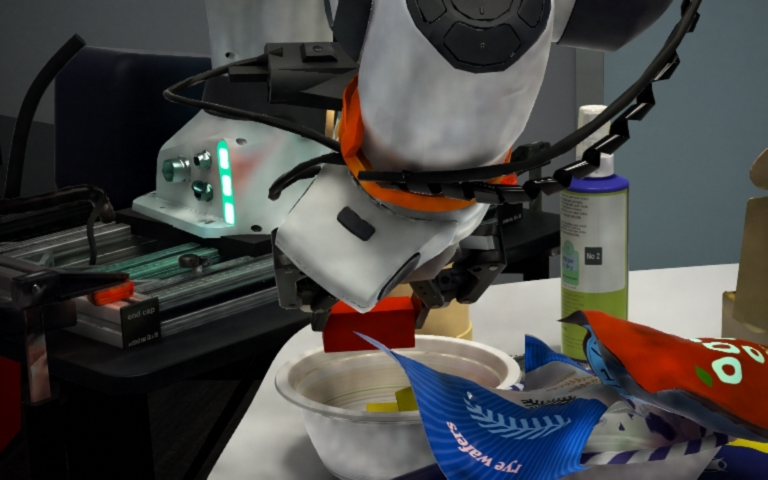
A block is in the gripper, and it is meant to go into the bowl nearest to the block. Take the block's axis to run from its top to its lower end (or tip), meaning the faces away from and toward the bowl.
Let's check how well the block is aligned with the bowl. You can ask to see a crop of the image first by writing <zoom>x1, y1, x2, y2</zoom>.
<zoom>140, 70, 550, 480</zoom>
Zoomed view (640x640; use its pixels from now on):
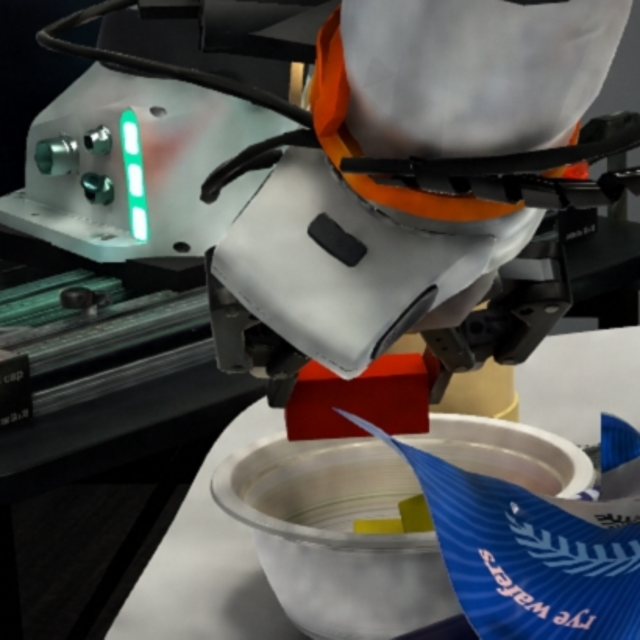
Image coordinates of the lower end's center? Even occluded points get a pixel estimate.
(356, 427)
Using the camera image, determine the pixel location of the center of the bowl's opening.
(402, 472)
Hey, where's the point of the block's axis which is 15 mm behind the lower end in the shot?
(355, 392)
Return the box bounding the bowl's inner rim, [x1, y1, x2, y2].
[234, 418, 572, 532]
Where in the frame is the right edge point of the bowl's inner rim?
(574, 465)
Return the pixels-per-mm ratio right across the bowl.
2.5
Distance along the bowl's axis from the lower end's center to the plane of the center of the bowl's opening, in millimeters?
10.2 mm
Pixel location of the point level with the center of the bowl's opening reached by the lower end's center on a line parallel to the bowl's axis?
(357, 450)
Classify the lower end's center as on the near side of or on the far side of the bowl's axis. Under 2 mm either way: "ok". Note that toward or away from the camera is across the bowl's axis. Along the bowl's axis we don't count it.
far side
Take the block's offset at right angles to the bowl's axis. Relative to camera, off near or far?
Far
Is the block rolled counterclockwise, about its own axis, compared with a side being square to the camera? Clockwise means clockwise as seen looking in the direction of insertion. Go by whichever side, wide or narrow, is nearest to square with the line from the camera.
yes
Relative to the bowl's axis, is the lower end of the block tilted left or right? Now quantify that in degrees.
0°
